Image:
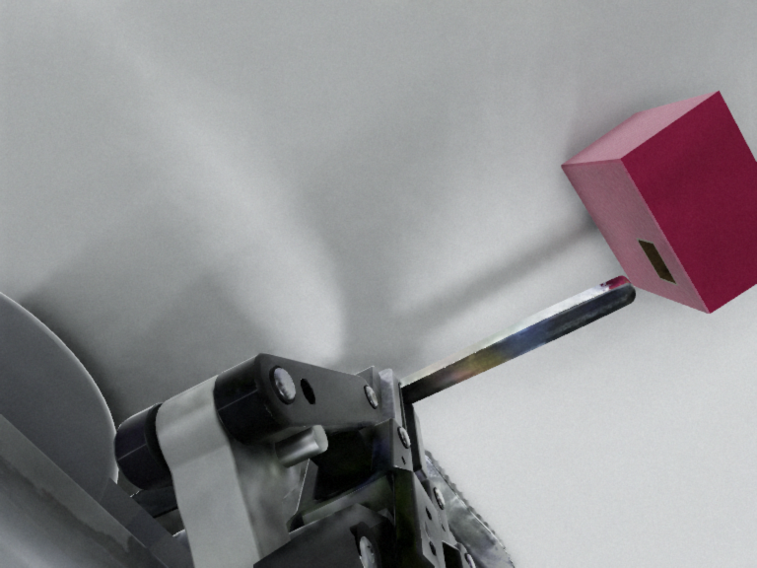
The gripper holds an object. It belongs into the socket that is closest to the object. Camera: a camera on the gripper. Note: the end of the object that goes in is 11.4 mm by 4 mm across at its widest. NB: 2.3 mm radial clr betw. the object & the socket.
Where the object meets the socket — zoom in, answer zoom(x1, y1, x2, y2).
zoom(510, 170, 720, 380)
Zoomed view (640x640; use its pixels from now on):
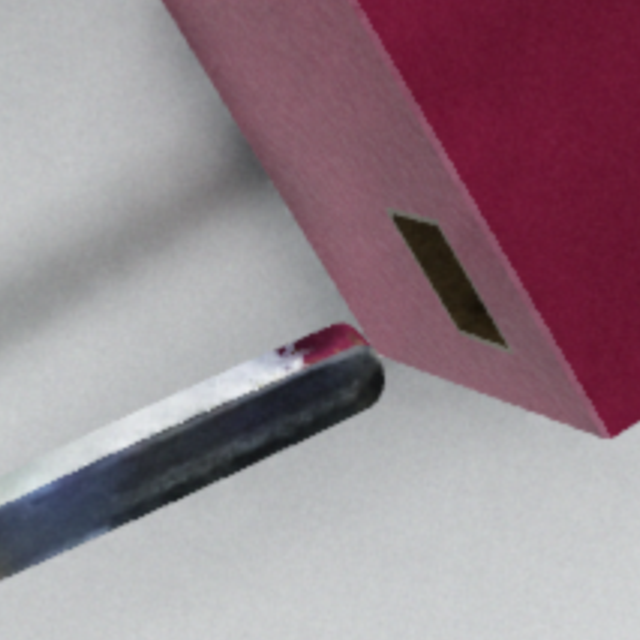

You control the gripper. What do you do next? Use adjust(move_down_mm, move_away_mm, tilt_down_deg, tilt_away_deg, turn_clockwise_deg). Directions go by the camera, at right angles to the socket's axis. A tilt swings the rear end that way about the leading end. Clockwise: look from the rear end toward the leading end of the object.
adjust(-2.4, -4.2, 9, 0, -23)

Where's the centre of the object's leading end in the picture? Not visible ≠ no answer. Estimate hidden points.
(373, 356)

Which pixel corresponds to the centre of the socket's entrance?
(447, 279)

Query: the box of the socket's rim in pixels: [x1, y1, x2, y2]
[389, 213, 509, 348]

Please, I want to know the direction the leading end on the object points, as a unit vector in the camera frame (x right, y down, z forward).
[0.89, -0.44, -0.14]

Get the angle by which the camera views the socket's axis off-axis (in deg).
70°

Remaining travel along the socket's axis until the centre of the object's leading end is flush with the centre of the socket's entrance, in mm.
9.6 mm

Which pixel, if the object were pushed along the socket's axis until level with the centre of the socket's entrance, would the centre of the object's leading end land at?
(450, 305)

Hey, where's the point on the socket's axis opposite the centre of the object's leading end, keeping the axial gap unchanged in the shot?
(368, 331)

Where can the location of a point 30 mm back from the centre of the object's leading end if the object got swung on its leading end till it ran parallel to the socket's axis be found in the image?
(136, 512)
